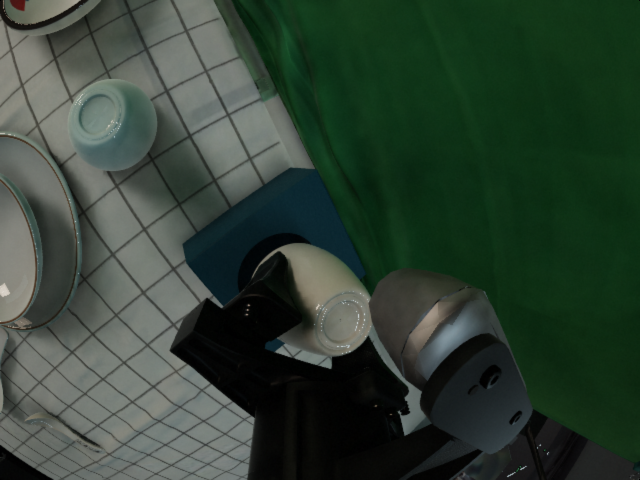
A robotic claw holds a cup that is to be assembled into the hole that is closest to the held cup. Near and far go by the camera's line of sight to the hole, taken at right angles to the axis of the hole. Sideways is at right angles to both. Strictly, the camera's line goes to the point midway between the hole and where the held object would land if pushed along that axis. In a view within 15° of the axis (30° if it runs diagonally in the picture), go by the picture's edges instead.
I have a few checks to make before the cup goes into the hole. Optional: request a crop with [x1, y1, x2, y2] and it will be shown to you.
[170, 140, 390, 360]
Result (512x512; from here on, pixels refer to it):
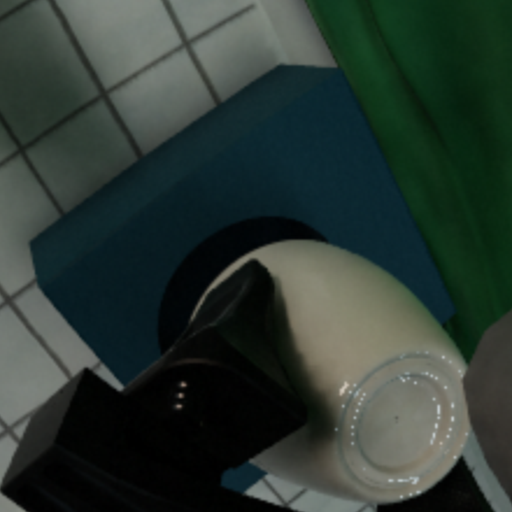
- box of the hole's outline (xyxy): [157, 217, 348, 407]
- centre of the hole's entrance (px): [258, 317]
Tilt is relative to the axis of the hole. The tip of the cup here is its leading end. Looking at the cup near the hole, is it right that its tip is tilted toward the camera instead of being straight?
No
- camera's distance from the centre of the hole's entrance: 23.7 cm
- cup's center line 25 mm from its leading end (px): [321, 369]
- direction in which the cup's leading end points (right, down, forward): [-0.44, -0.09, 0.89]
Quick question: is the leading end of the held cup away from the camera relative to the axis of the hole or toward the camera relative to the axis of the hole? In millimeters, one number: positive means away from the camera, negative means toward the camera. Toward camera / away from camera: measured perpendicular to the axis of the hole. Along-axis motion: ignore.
3.2
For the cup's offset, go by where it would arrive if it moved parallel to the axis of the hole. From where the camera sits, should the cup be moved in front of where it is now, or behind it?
in front
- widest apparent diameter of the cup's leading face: 220 px
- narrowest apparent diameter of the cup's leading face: 197 px
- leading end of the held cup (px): [291, 348]
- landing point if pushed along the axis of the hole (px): [263, 322]
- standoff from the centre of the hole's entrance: 24.0 mm
